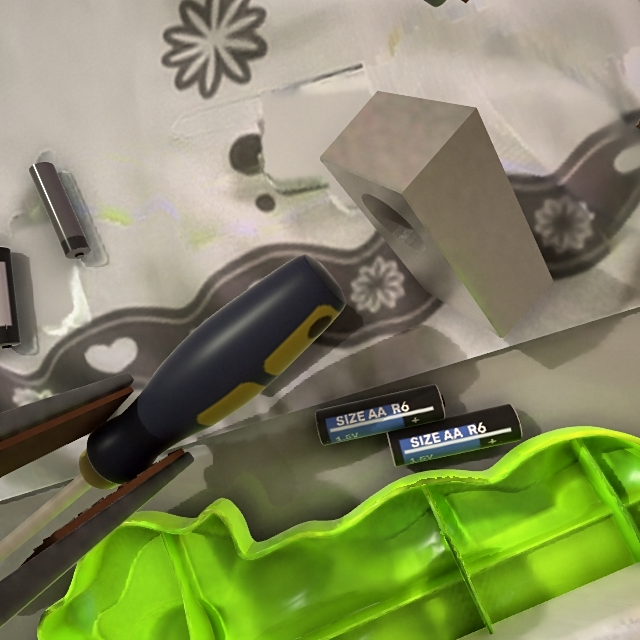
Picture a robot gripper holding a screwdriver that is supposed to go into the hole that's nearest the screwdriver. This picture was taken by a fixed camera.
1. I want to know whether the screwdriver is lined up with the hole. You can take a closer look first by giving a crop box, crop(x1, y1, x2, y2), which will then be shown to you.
crop(100, 160, 490, 550)
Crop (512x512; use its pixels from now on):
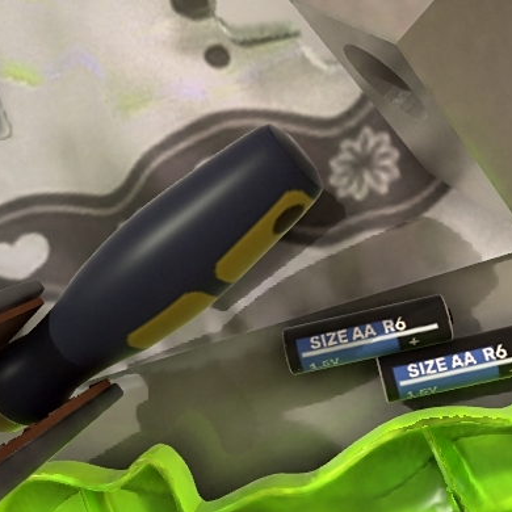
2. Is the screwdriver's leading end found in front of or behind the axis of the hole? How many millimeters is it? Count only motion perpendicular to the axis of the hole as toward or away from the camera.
behind, 5.6 mm
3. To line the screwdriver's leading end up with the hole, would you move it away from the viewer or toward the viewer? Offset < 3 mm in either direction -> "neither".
toward
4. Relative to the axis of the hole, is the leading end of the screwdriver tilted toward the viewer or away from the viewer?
toward
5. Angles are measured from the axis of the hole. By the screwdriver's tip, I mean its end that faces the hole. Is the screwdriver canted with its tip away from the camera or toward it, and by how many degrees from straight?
Tip toward the camera, 10°
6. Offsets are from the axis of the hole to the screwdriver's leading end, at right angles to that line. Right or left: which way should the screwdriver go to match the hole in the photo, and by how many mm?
Right, 4.0 mm
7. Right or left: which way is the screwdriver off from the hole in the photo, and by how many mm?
Left, 4.0 mm
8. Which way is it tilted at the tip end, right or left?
right
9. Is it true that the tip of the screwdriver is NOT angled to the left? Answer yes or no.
yes
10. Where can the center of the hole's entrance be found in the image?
(384, 82)
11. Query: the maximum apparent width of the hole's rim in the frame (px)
110 px
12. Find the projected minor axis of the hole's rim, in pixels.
25 px
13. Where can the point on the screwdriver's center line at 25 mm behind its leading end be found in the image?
(223, 217)
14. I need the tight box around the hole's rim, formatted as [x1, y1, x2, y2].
[343, 44, 427, 119]
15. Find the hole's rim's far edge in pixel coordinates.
(376, 90)
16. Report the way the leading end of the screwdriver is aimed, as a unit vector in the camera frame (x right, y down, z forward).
[0.76, -0.62, -0.19]
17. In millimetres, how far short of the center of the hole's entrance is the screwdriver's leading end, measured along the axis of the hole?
23.9 mm
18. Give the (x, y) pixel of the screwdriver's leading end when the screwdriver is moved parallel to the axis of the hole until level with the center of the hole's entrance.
(368, 75)
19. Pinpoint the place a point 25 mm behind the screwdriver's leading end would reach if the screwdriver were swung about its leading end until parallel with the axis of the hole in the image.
(231, 231)
